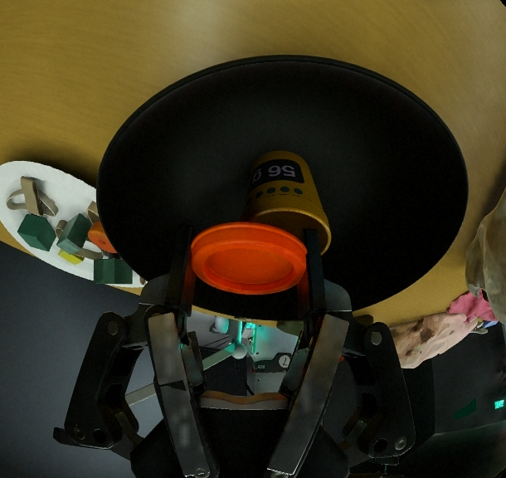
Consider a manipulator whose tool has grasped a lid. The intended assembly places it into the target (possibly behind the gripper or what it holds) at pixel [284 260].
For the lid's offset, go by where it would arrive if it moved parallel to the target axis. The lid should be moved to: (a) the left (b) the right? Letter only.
b
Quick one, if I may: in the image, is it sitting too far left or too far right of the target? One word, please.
left
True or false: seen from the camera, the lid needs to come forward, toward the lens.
False
